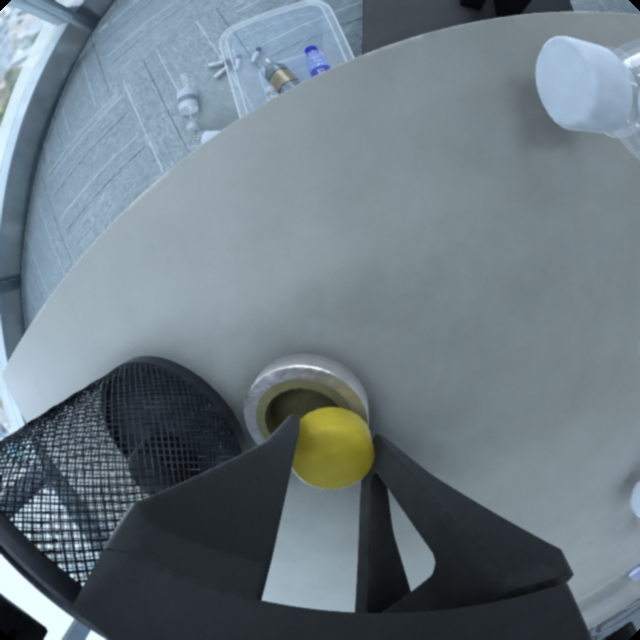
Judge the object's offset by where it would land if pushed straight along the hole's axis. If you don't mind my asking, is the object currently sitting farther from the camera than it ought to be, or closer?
farther

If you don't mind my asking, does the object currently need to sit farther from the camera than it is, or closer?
closer

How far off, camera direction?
3.3 mm too far from the camera.

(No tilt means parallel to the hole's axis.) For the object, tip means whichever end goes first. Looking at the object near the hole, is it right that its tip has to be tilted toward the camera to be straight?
Yes

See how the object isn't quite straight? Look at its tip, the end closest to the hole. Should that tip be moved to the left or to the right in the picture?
Right

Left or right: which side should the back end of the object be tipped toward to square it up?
Left

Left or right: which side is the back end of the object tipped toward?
Right

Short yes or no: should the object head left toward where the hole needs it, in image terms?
Yes

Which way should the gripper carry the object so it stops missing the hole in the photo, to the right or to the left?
It should carry it to the left.
